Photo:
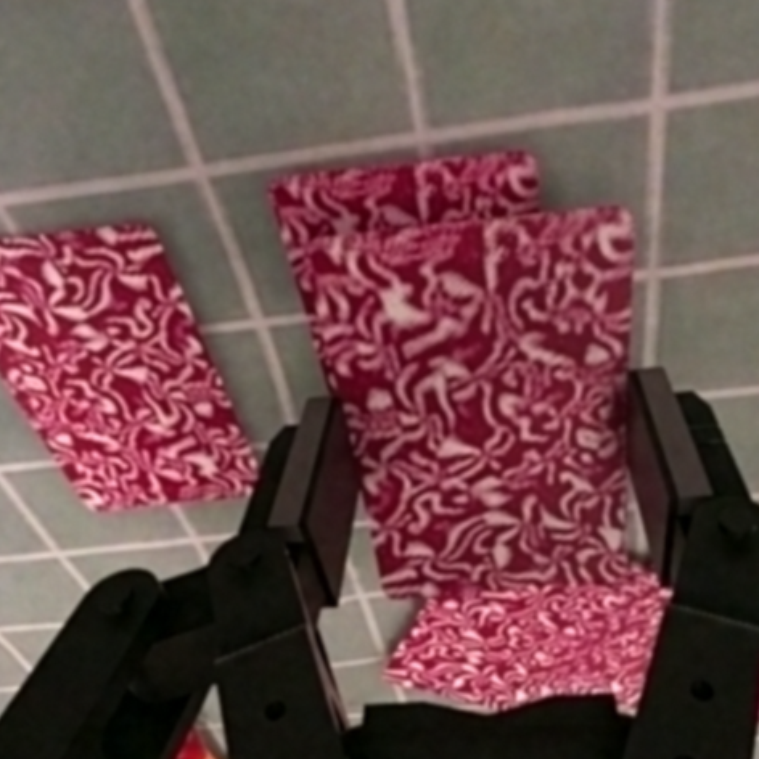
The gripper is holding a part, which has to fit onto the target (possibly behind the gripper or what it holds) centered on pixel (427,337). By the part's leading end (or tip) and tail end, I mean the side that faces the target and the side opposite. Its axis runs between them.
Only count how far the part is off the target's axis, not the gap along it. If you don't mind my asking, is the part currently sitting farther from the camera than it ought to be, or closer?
closer
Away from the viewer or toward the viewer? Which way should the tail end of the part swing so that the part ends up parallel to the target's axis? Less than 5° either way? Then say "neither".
away
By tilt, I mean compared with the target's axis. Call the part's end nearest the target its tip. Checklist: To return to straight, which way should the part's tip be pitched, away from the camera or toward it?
The tip should be pitched 8° toward the camera.
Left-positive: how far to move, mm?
13.5 mm
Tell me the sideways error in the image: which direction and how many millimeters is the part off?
Right, 13.5 mm
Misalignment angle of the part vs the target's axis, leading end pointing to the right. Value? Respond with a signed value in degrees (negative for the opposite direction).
0
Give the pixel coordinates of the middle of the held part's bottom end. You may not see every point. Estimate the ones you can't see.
(486, 428)
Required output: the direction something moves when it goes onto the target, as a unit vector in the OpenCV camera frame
[0.02, -0.65, 0.76]
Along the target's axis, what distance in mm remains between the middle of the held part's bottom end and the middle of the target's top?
36.4 mm
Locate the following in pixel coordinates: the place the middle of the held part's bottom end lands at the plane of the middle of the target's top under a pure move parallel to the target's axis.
(483, 331)
